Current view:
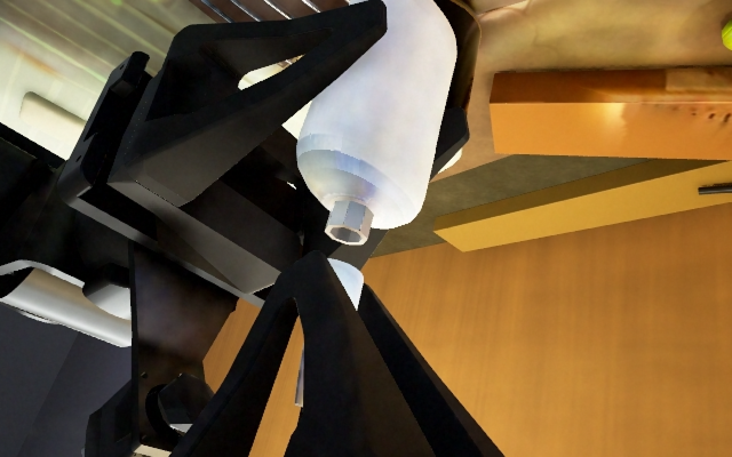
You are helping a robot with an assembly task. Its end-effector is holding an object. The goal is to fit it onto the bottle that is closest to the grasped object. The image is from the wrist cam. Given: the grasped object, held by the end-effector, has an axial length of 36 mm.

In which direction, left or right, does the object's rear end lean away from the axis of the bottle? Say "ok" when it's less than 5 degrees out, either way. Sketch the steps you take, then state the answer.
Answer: Leading end at (334, 273)
30 mm back along its center line: (305, 382)
If it were straight, that would be at (301, 385)
The difference has a component of 3.4 px right
At about 4.13 px/mm, that's 3.4 / 4.13 = 0.8 mm
Its rear end leans asin(0.8 / 30) = 2° that way, so its leading end points left
Answer: ok
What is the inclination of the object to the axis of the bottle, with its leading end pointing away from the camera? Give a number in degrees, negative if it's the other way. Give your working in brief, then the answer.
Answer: Leading end at (334, 273)
30 mm back along its center line: (305, 382)
If it were straight, that would be at (301, 385)
The difference has a component of 2.1 px closer to the camera
At about 0.56 px/mm, that's 2.1 / 0.56 = 3.8 mm
Its rear end leans asin(3.8 / 30) = 7° that way, so its leading end points farther from the camera
Answer: 7
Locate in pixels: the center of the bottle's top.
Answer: (345, 235)
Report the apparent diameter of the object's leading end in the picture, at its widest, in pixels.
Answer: 61 px
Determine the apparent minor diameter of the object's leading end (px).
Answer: 27 px
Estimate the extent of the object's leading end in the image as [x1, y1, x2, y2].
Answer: [304, 258, 363, 288]
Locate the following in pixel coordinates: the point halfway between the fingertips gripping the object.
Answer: (324, 279)
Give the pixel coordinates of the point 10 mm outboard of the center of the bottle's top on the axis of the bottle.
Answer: (336, 267)
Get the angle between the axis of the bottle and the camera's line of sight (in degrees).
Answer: 66 degrees
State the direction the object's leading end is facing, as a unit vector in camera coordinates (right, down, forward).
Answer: [0.20, -0.82, 0.53]
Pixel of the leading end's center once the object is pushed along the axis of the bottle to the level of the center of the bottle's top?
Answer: (345, 236)
